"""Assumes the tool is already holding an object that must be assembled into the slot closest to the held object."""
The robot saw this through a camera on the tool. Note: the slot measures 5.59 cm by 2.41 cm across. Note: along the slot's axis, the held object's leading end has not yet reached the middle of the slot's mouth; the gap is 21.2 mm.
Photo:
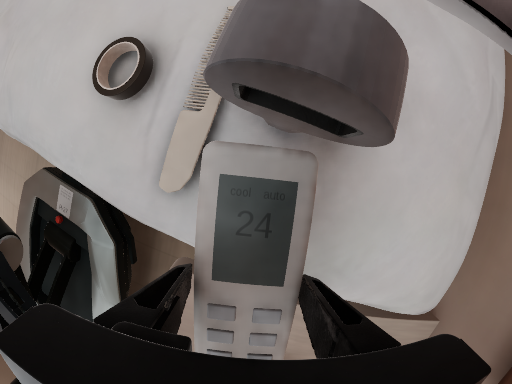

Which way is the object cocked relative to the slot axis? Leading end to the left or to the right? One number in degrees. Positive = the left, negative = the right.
13
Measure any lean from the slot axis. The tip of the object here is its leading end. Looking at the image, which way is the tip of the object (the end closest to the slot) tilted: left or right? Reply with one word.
left
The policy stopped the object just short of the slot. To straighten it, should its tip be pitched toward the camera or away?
Its tip should be pitched toward the camera.
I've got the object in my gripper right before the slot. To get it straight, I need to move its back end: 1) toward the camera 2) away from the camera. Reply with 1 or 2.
2
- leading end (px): (261, 147)
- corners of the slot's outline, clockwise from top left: (238, 83), (360, 131), (339, 136), (240, 98)
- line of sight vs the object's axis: 83 degrees
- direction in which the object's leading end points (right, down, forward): [0.11, -0.99, -0.07]
